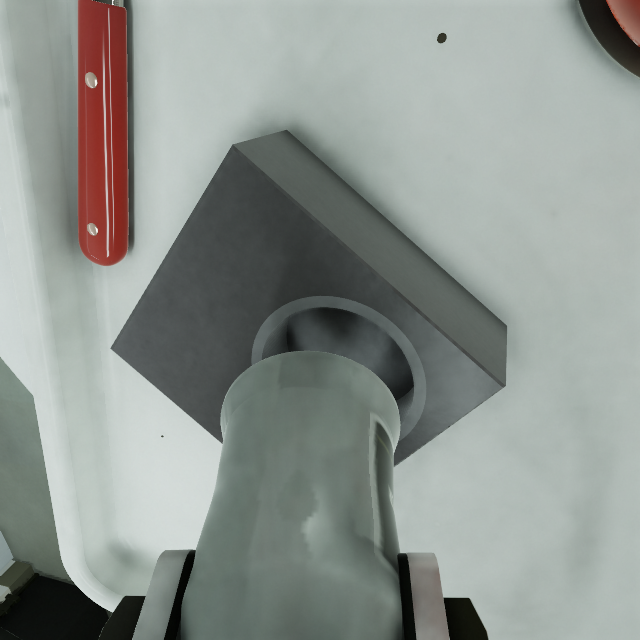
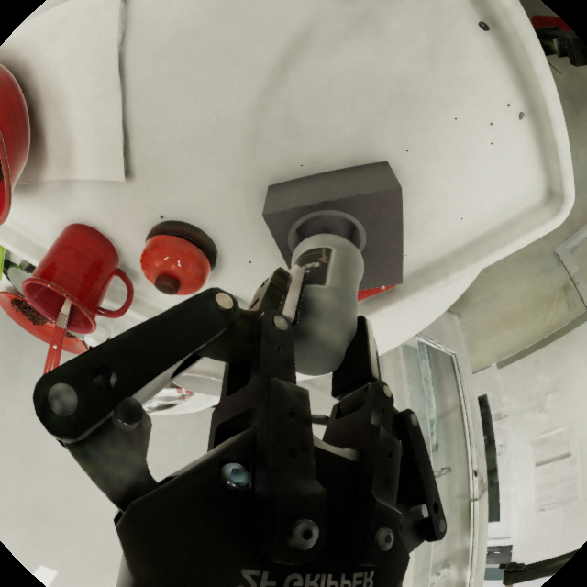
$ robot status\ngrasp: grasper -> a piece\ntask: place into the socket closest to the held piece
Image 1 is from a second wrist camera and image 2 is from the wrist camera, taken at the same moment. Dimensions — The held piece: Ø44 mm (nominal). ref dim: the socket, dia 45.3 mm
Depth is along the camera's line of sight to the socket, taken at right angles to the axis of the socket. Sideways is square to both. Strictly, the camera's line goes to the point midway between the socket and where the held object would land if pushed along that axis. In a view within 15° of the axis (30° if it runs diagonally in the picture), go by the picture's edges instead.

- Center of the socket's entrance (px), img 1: (334, 380)
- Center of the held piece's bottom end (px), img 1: (310, 420)
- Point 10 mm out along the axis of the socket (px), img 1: (323, 399)
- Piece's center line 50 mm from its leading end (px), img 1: (293, 628)
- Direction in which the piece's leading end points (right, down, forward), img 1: [0.04, -0.53, 0.85]
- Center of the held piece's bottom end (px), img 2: (327, 265)
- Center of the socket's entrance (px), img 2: (327, 241)
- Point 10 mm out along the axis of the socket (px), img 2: (328, 252)
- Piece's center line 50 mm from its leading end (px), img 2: (315, 324)
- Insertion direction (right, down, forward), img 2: [0.04, -0.81, 0.59]
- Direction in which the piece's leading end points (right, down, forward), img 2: [0.21, -0.63, 0.75]
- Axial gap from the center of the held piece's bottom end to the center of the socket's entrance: 20.6 mm
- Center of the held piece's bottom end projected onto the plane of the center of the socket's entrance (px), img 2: (326, 242)
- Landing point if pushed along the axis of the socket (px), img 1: (335, 378)
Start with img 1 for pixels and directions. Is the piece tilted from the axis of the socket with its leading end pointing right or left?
Left
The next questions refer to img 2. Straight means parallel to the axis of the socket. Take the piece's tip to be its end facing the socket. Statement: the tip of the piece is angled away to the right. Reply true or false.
true
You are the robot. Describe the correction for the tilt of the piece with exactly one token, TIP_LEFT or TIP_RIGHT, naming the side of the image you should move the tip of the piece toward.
TIP_LEFT
